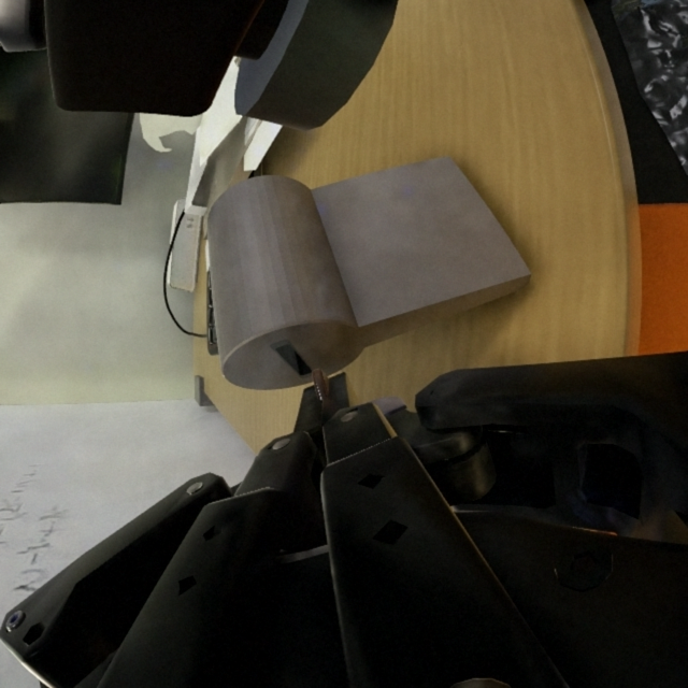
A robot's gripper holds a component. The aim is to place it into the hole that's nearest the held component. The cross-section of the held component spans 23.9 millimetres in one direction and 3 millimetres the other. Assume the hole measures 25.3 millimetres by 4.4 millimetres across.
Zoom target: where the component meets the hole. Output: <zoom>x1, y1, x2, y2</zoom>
<zoom>240, 300, 380, 440</zoom>
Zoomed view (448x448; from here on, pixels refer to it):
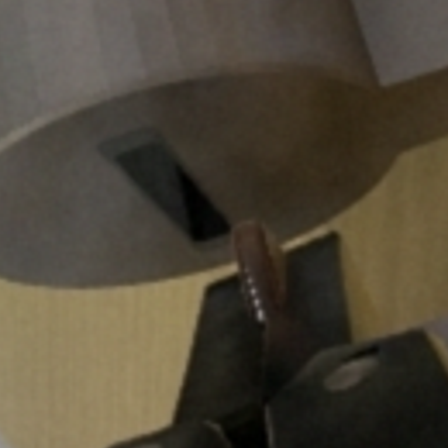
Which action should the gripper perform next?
Move the component 0.0069 m to the left and 0.0029 m nearer to the camera. Then push it straight in.
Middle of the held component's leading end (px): (268, 251)
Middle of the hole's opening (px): (179, 197)
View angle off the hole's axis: 67°
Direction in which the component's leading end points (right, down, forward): [-0.28, -0.87, 0.42]
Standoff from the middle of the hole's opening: 0.0064 m
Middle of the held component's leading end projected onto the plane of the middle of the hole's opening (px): (251, 191)
